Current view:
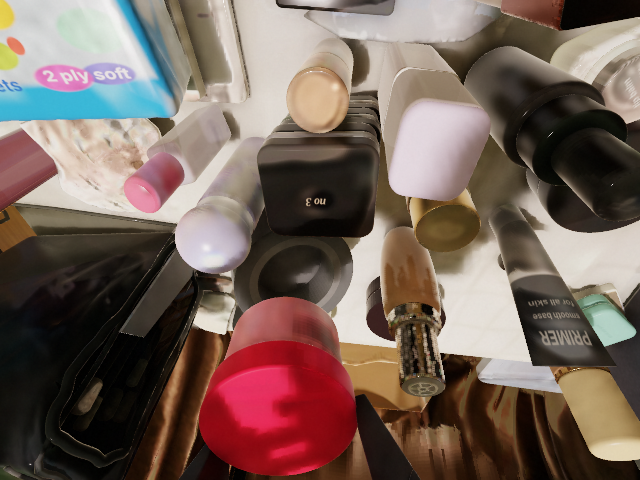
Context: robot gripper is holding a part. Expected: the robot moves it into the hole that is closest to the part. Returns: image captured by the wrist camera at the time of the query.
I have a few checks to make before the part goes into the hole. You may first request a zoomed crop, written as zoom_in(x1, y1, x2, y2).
zoom_in(100, 130, 390, 420)
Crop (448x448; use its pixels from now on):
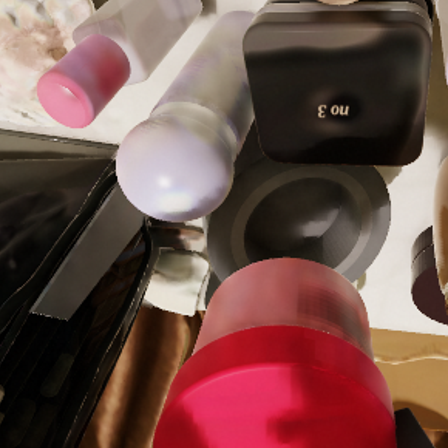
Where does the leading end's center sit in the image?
(287, 324)
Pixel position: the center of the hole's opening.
(305, 232)
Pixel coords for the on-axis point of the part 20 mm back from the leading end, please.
(283, 375)
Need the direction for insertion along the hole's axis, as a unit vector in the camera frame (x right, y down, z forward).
[-0.33, -0.42, 0.84]
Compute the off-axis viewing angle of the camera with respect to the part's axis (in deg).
40.5
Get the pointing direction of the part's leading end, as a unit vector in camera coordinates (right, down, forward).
[-0.05, -0.39, 0.92]
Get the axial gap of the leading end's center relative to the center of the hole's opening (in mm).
61.4
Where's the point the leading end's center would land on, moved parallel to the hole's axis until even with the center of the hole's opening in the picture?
(251, 221)
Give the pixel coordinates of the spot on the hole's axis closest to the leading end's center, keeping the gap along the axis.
(356, 331)
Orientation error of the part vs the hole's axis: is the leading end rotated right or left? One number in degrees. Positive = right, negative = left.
15.1
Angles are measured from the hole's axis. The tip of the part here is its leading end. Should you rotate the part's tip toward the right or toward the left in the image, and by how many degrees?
Toward the left, 15.1°
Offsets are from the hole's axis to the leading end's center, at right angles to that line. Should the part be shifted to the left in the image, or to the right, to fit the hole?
It should be shifted to the right.
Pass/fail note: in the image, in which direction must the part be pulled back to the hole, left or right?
Right
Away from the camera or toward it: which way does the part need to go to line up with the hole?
away
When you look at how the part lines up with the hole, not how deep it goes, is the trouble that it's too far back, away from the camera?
No
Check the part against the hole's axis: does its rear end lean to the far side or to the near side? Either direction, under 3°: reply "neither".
near side
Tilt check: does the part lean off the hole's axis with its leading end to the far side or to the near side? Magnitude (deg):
8.6° to the far side
